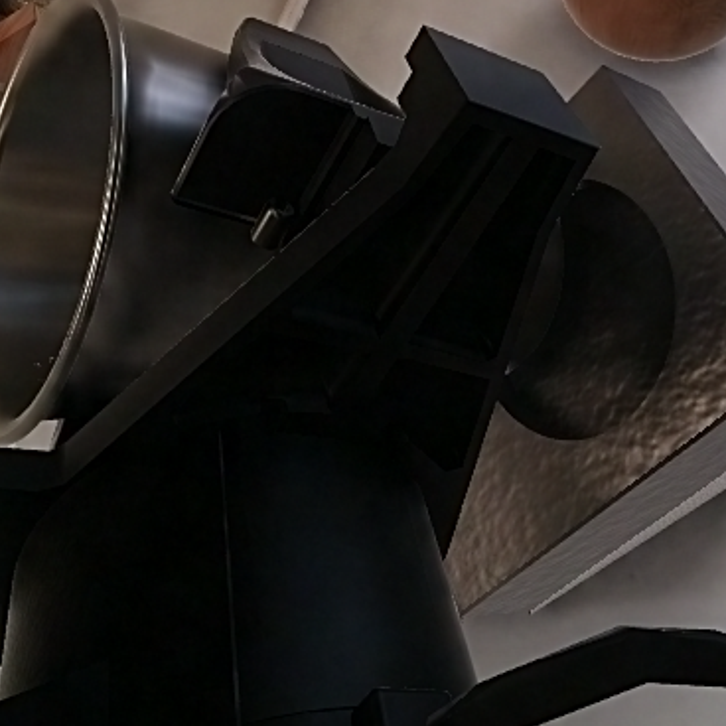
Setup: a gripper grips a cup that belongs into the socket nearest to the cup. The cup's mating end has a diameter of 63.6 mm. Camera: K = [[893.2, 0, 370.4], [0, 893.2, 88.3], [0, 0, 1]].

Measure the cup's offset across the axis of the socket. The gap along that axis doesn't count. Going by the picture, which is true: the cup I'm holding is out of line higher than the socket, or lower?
higher
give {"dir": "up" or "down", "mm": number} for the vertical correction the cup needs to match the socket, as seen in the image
{"dir": "down", "mm": 6}
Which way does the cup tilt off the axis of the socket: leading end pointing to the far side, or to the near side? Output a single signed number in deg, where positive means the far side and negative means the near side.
-1.2
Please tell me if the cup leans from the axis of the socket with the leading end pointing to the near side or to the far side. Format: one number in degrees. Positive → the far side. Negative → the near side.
-1.2
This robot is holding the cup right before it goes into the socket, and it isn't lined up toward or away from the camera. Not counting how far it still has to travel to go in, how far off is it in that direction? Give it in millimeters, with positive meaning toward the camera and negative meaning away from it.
-28 mm
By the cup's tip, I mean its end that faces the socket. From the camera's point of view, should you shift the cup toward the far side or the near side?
The near side
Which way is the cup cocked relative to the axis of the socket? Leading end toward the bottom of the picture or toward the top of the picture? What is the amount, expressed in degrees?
3.5° up
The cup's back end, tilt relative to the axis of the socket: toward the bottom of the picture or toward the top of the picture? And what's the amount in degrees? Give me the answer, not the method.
3.5° down
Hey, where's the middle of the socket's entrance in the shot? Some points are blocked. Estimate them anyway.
(562, 303)
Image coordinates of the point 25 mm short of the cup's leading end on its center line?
(412, 253)
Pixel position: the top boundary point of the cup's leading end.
(497, 153)
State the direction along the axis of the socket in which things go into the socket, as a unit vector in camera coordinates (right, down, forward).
[0.77, 0.27, 0.57]
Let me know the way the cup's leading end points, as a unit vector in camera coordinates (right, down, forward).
[0.80, 0.21, 0.57]
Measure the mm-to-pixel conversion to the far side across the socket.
3.1
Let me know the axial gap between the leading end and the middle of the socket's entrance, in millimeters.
3
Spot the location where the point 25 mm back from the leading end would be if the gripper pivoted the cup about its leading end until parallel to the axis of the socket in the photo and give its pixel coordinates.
(414, 248)
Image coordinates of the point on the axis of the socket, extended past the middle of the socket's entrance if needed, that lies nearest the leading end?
(554, 302)
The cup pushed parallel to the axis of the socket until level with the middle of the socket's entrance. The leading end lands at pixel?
(489, 264)
